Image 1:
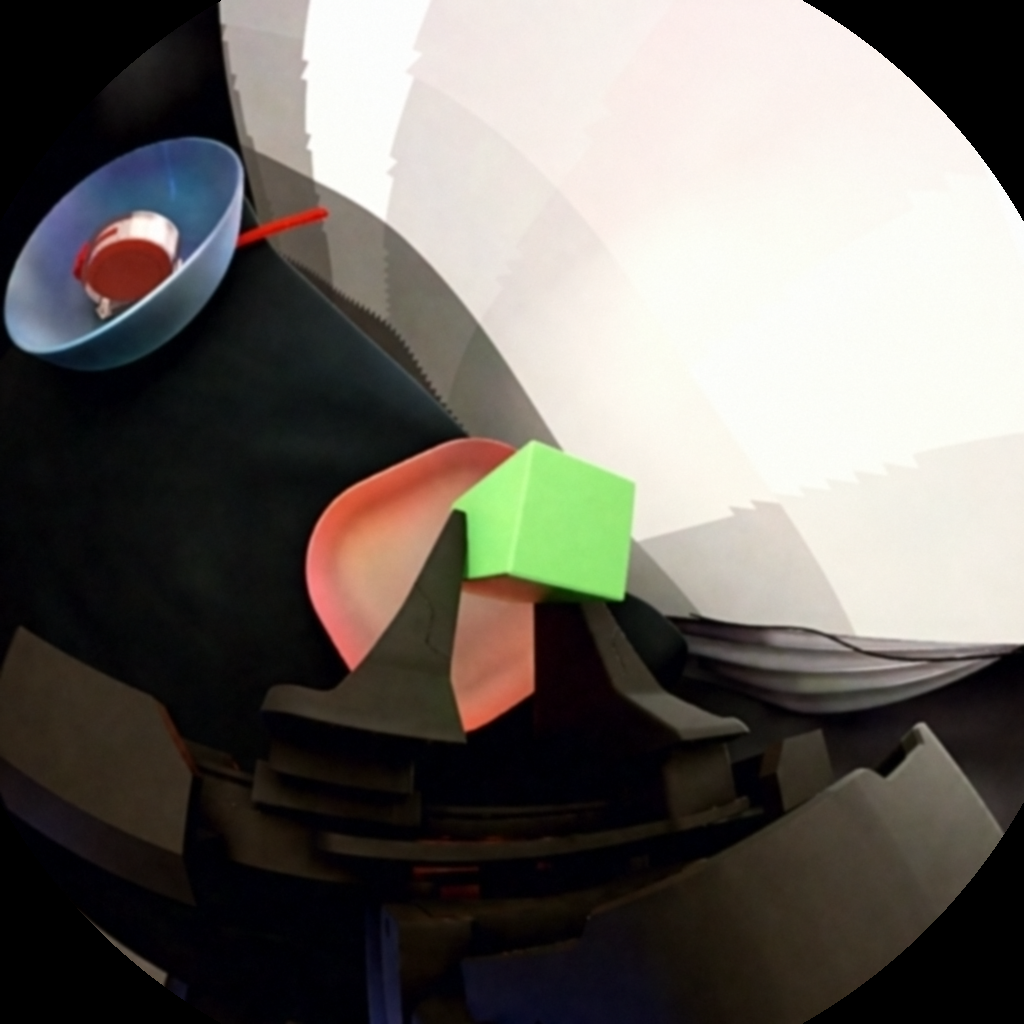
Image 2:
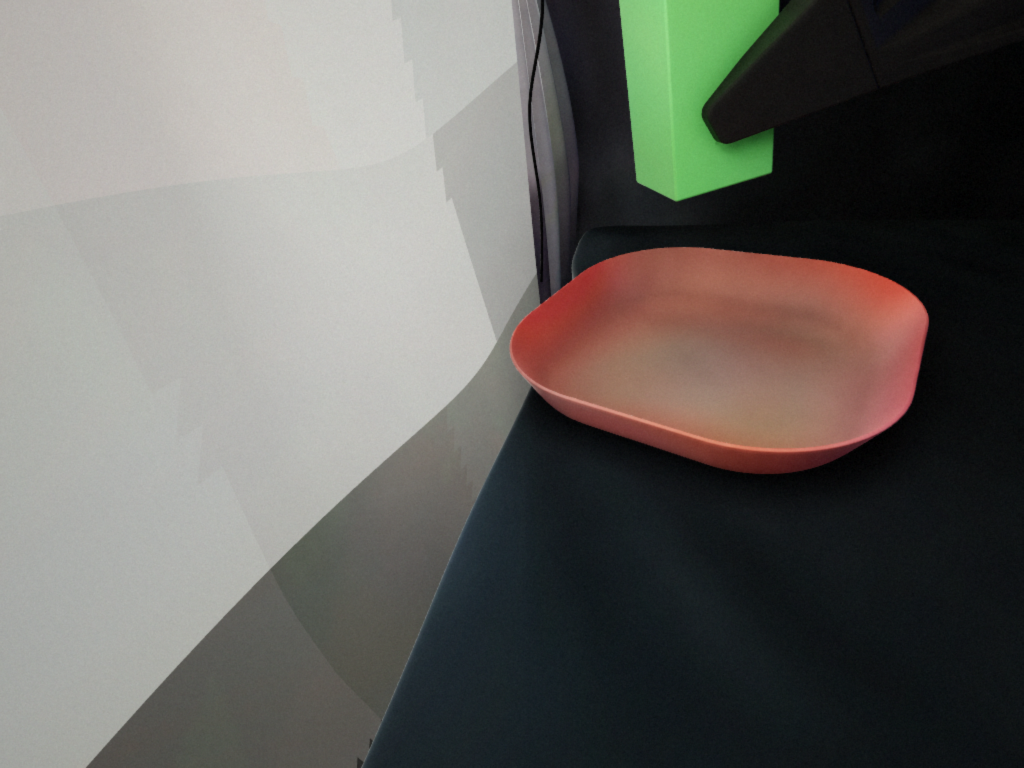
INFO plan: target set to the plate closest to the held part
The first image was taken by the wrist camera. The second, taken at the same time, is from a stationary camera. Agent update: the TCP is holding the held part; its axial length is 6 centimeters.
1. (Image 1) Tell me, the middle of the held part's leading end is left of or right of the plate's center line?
Left

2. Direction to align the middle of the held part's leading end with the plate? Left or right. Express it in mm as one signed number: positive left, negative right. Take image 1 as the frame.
-9

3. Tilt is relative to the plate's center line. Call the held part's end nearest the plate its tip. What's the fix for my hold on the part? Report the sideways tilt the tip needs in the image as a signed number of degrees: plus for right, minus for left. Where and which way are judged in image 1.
3°

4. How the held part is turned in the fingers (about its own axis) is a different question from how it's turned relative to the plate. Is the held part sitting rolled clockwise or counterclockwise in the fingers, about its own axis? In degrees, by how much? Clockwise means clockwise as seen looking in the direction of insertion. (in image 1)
0 degrees

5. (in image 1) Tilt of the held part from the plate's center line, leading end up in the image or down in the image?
Down

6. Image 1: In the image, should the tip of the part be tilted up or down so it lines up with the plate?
up

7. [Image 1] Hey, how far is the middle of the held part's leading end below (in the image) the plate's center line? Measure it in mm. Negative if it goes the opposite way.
-15

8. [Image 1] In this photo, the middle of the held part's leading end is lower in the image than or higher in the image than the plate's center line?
Higher

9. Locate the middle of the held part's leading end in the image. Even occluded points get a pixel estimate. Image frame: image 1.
[482, 553]

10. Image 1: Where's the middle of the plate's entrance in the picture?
[464, 588]

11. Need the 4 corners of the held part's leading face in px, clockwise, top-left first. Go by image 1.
[452, 502], [526, 525], [512, 603], [433, 585]

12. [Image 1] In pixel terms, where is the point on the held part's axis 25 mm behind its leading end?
[512, 544]

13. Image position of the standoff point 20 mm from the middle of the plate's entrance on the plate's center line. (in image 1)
[476, 590]

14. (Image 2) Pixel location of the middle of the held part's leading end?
[699, 178]

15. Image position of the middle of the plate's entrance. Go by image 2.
[705, 317]

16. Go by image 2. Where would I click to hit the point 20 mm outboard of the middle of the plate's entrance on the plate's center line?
[709, 268]

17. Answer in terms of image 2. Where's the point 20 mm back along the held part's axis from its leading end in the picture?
[697, 105]

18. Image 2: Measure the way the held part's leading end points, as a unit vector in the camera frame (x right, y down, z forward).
[0.23, 0.81, 0.55]

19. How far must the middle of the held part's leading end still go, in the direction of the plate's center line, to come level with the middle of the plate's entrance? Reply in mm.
56 mm

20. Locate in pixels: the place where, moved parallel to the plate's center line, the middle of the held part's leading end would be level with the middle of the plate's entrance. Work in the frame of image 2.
[689, 339]

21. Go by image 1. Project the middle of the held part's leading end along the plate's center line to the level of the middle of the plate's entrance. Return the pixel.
[447, 556]
